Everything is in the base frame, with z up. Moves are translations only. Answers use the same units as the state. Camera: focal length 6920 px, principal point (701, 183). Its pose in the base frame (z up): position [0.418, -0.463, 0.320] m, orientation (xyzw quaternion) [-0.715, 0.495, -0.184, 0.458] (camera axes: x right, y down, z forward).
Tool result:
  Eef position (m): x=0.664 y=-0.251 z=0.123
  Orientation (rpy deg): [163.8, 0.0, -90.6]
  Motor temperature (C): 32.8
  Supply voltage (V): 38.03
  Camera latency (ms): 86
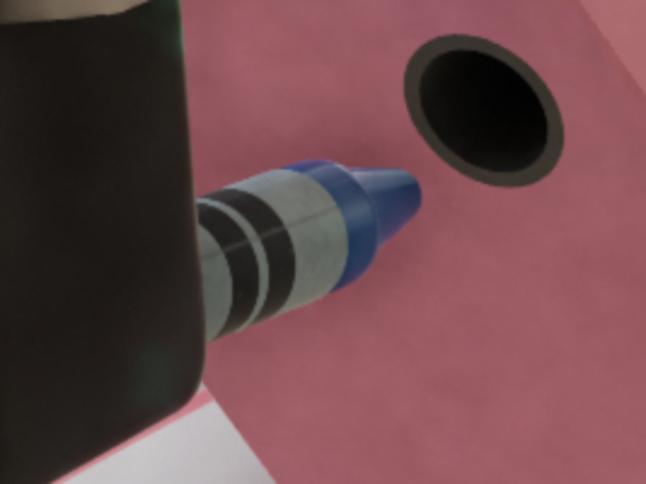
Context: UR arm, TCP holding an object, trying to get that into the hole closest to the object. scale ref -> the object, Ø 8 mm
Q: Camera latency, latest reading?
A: 86 ms
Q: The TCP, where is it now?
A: x=0.664 y=-0.251 z=0.123
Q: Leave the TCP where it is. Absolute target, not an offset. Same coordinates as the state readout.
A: x=0.664 y=-0.251 z=0.123
